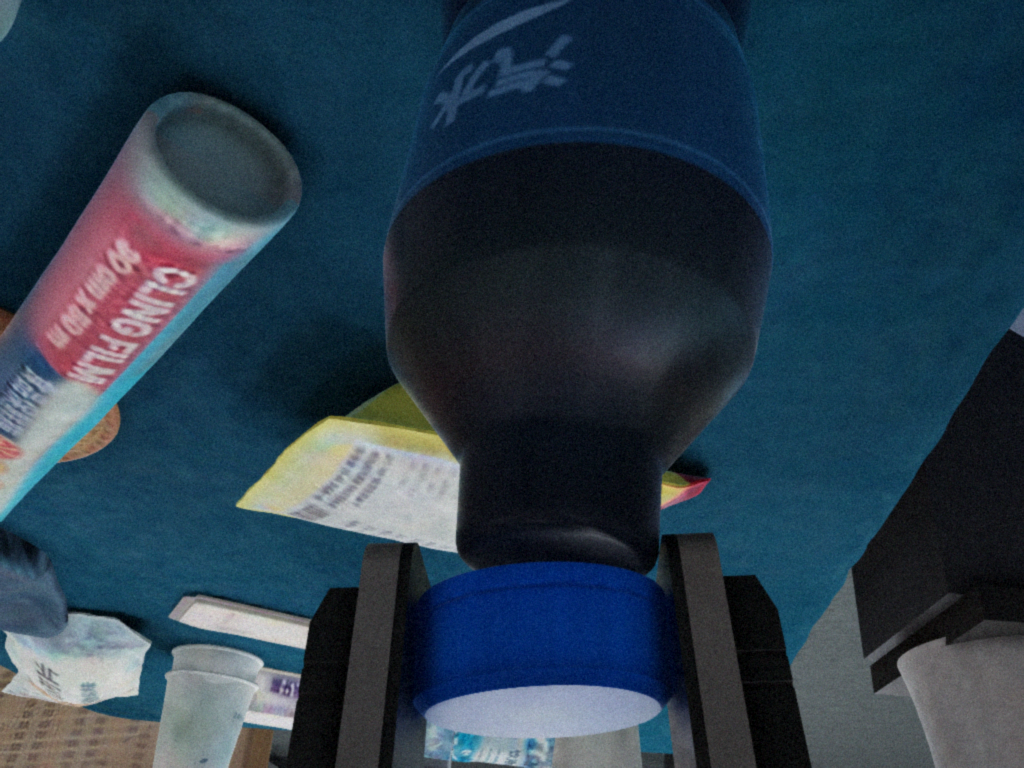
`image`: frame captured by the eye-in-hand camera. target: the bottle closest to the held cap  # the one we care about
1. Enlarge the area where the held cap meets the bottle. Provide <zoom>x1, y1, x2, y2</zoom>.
<zoom>360, 350, 770, 760</zoom>
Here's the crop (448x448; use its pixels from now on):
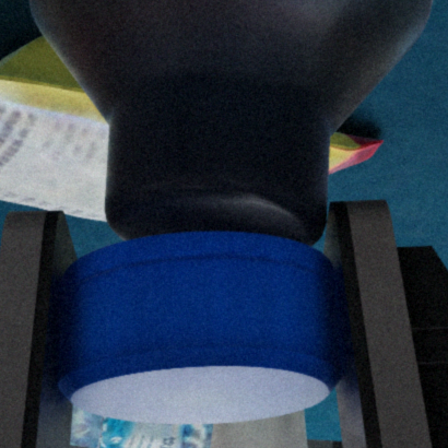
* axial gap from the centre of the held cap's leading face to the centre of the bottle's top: 3.7 mm
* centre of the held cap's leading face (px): (197, 277)

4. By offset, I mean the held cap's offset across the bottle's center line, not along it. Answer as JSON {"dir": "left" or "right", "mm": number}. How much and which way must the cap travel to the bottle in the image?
{"dir": "right", "mm": 1.8}

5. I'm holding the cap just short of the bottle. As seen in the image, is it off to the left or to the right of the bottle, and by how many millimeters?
To the left, 1.8 mm

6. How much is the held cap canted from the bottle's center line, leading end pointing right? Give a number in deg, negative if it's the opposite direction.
-5

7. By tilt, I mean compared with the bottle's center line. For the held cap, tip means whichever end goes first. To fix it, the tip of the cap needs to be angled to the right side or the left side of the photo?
It needs to be angled to the right side.

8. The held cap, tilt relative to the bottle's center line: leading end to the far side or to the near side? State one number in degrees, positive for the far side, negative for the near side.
1
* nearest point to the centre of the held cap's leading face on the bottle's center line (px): (212, 262)
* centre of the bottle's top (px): (214, 233)

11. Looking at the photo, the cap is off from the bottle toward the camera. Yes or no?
No

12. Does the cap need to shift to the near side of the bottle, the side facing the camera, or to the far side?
near
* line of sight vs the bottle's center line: 69°
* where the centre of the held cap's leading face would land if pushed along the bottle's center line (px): (199, 249)
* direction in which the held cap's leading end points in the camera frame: [-0.02, -0.84, 0.55]
